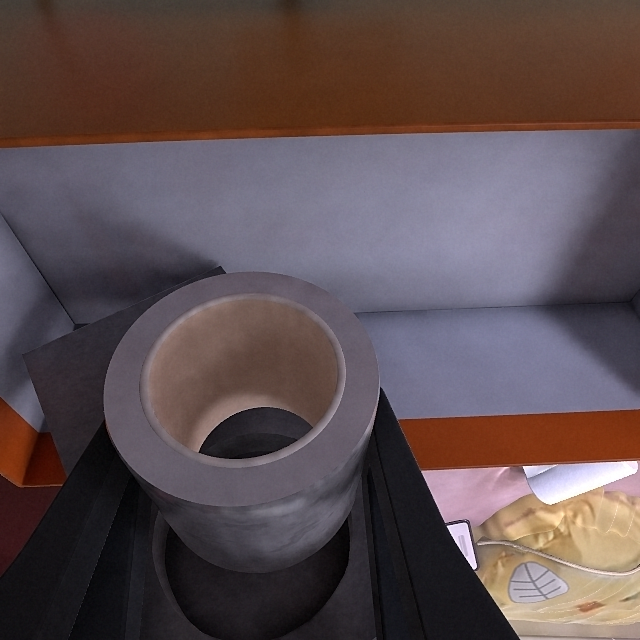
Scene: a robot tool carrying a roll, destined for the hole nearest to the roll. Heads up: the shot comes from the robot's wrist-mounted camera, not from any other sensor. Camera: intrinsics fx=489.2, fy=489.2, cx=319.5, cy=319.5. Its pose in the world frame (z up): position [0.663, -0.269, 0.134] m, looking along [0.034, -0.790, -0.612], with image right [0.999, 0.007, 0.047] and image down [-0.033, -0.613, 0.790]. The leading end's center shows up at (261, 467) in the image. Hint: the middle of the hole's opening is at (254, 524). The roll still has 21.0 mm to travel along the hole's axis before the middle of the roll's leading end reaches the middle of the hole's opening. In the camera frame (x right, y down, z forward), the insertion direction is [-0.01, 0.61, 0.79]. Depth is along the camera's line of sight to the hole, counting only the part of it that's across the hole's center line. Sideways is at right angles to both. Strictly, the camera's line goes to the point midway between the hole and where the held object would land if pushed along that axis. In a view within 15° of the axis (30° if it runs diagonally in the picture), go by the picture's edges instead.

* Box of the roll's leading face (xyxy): [162, 383, 358, 573]
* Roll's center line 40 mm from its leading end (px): (245, 377)
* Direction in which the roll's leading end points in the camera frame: [-0.02, 0.62, 0.78]
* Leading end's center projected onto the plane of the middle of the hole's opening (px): (268, 496)
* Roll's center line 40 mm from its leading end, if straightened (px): (241, 379)
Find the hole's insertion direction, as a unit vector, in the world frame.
[0.00, -1.00, 0.00]
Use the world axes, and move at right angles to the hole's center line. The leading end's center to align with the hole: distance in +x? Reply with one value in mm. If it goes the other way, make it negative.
-3.6
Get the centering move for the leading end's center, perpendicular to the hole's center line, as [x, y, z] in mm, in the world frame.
[-3.6, 0.0, 7.2]
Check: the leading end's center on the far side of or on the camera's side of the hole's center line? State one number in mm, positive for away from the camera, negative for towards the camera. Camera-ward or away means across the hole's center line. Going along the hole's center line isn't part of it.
5.8
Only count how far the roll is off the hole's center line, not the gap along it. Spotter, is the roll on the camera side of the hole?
No
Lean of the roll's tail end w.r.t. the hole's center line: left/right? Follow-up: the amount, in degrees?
Right, 1 degree
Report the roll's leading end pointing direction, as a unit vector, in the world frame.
[-0.02, -1.00, 0.01]
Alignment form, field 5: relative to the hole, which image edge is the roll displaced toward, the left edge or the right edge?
Right edge
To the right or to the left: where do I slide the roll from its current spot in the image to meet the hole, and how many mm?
To the left, 5.6 mm
